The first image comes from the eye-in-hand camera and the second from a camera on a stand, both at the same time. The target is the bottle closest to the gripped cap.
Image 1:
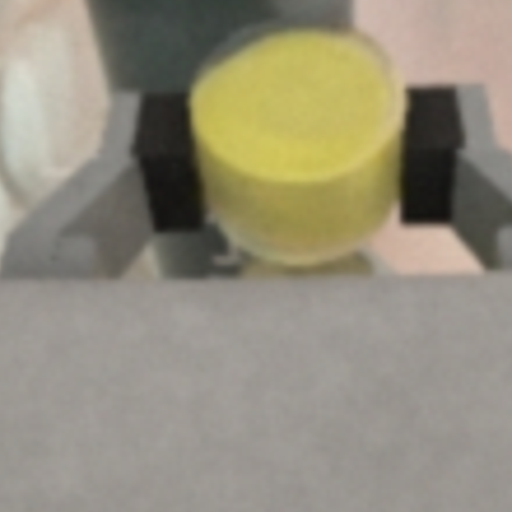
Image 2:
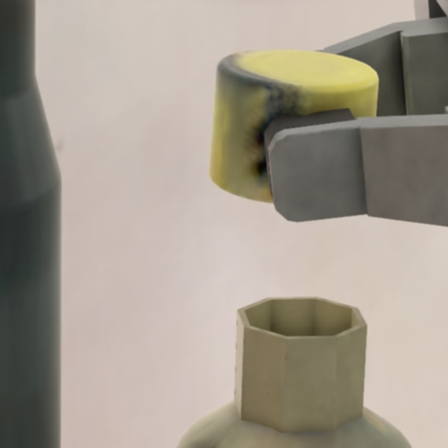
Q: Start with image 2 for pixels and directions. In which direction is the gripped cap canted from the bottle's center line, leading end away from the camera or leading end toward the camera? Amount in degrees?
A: 0.5 degrees away
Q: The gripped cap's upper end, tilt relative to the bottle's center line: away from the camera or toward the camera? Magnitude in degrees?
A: 0.5 degrees toward
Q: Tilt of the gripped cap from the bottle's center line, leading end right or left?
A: left
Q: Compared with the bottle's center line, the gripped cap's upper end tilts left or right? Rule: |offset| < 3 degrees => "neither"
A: neither
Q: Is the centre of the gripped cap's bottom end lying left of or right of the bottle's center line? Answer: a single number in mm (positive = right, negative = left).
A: -3.7
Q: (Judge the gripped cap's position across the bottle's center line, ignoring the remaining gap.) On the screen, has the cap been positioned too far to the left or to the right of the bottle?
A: It has been positioned too far to the left.
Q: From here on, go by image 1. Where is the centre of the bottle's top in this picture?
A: (307, 288)
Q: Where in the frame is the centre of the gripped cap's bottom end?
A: (302, 182)
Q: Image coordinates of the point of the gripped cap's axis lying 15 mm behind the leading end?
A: (299, 129)
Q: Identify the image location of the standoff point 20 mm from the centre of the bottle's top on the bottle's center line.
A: (305, 231)
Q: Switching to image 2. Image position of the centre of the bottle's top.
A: (301, 317)
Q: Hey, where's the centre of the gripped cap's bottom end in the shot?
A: (289, 183)
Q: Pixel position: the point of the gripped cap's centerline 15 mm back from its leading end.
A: (294, 113)
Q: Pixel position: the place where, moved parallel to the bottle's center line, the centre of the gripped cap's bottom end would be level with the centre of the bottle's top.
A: (284, 317)
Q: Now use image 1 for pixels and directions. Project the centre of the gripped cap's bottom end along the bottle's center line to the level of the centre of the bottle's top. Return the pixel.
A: (305, 271)
